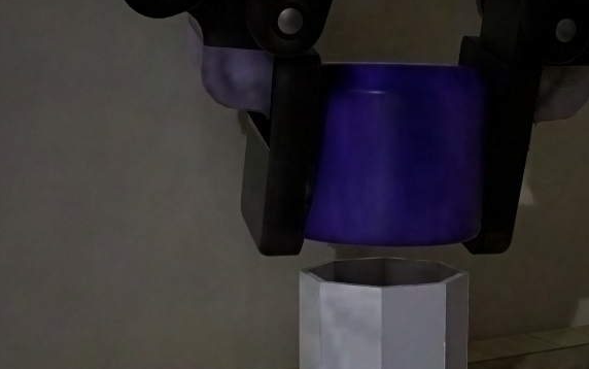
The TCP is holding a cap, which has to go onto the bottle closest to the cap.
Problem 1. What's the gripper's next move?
It's lined up and straight, so push it straight on.
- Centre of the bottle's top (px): (383, 271)
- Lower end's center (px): (382, 234)
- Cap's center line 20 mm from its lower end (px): (384, 126)
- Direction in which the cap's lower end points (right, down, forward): [-0.02, 0.99, 0.11]
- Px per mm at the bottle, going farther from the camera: 1.0
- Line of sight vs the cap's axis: 82°
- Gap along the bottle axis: 0.70 cm
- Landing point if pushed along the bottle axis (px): (382, 271)
